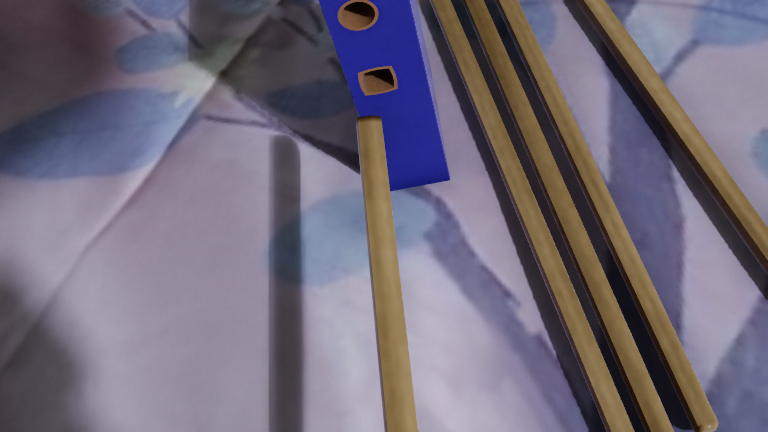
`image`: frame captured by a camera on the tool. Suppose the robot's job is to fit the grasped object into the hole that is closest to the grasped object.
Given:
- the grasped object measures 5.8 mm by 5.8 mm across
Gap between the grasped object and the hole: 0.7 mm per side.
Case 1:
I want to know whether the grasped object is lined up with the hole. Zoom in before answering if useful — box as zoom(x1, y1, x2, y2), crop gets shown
zoom(290, 50, 460, 220)
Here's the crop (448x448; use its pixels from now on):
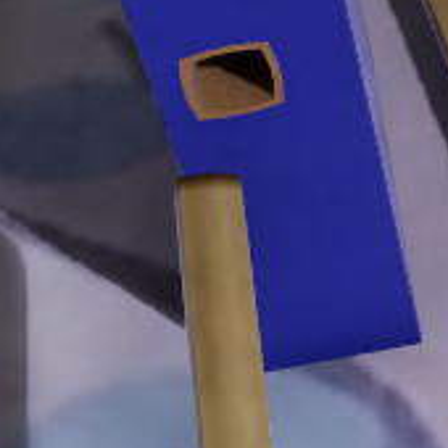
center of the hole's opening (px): (231, 81)
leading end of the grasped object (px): (207, 189)
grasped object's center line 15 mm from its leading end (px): (221, 325)
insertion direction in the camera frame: [-0.09, -0.82, 0.56]
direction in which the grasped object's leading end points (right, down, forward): [-0.09, -0.81, 0.58]
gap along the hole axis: 9 mm
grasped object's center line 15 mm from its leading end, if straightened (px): (223, 327)
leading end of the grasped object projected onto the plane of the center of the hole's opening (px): (199, 113)
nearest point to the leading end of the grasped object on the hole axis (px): (241, 158)
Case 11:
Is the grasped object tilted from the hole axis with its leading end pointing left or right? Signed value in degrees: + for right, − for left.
0
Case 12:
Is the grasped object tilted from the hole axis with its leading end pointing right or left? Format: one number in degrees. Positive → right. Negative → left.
0
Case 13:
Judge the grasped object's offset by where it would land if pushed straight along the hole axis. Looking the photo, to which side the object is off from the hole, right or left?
Left
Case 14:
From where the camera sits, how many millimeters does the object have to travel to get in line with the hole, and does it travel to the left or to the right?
3 mm, to the right
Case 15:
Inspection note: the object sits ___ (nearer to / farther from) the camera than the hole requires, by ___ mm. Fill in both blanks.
Farther from, 4 mm
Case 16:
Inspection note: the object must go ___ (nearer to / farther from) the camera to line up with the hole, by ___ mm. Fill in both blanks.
Nearer to, 4 mm
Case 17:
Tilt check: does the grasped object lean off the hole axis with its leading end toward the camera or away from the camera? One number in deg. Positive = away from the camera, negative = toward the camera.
1
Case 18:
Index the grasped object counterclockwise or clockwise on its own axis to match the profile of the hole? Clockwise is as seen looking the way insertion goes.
counterclockwise
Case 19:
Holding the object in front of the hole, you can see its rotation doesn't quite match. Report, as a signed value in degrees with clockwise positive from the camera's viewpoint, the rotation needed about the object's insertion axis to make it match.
-13 degrees
